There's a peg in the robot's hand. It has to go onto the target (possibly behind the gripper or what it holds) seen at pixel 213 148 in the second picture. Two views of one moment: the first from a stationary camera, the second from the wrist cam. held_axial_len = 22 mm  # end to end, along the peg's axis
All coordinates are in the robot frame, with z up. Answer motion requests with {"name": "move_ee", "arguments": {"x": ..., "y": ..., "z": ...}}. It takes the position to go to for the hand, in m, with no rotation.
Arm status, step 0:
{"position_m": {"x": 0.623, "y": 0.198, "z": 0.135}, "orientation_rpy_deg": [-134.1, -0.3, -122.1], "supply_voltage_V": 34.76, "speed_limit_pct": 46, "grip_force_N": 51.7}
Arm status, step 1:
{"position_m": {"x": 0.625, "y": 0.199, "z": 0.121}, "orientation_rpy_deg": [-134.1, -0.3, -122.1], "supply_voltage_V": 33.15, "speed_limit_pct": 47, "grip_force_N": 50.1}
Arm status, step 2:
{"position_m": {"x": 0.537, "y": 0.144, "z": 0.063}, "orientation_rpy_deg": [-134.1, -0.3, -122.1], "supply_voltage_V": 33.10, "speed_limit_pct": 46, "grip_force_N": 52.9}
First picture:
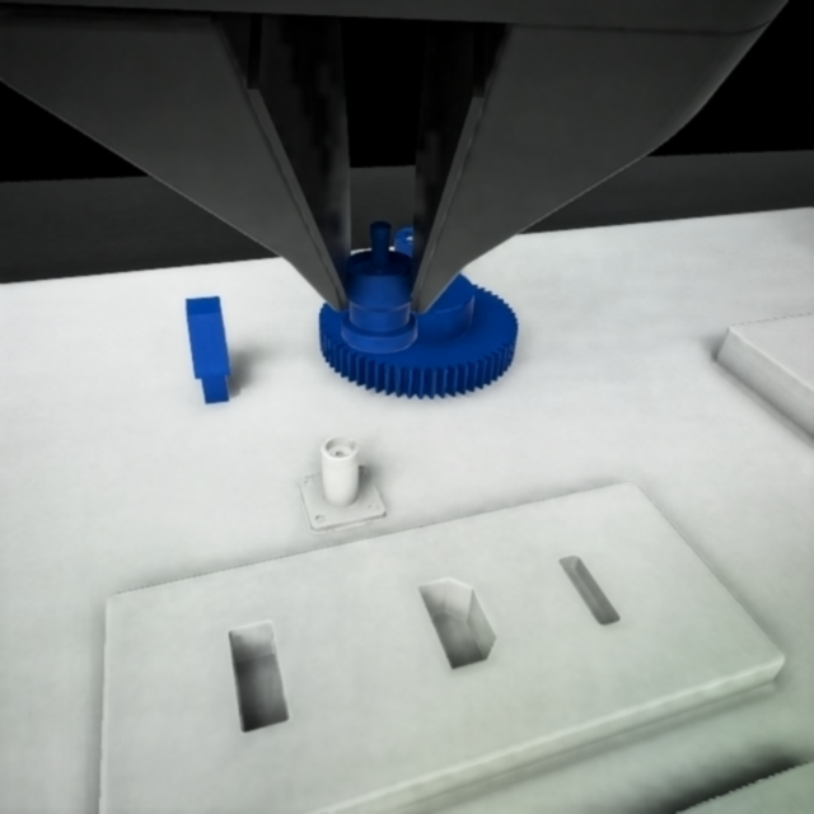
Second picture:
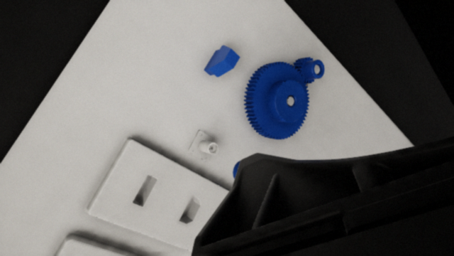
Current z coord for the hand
0.063 m
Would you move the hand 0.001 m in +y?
{"name": "move_ee", "arguments": {"x": 0.537, "y": 0.145, "z": 0.063}}
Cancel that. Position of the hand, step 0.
{"x": 0.623, "y": 0.198, "z": 0.135}
